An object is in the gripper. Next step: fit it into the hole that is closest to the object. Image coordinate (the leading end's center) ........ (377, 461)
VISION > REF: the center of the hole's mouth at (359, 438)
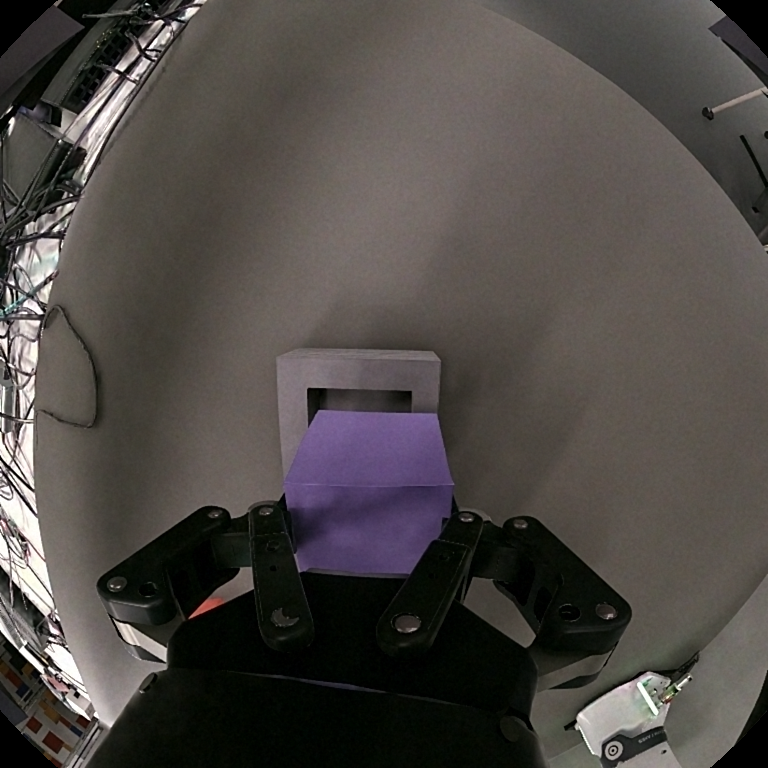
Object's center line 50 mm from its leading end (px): (369, 524)
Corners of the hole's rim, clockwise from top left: (306, 387), (416, 391), (411, 486), (310, 481)
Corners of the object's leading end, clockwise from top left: (318, 409), (439, 413), (430, 505), (325, 501)
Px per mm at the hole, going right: 1.7
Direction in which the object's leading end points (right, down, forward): [0.05, -0.32, 0.95]
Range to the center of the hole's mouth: 20.7 cm
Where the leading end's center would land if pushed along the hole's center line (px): (380, 445)
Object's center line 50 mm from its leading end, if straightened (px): (369, 512)
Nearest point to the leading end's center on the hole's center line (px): (354, 453)
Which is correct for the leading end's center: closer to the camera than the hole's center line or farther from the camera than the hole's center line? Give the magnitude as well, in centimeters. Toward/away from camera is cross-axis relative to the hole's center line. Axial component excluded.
Farther, 0.15 cm
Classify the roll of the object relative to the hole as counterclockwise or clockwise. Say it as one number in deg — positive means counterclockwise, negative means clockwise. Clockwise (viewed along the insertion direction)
0
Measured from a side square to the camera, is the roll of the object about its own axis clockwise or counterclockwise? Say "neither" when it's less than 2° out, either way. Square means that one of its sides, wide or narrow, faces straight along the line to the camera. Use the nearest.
Counterclockwise
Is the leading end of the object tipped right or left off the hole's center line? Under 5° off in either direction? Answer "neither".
neither
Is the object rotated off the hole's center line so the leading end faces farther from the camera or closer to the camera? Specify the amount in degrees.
Closer, 7°
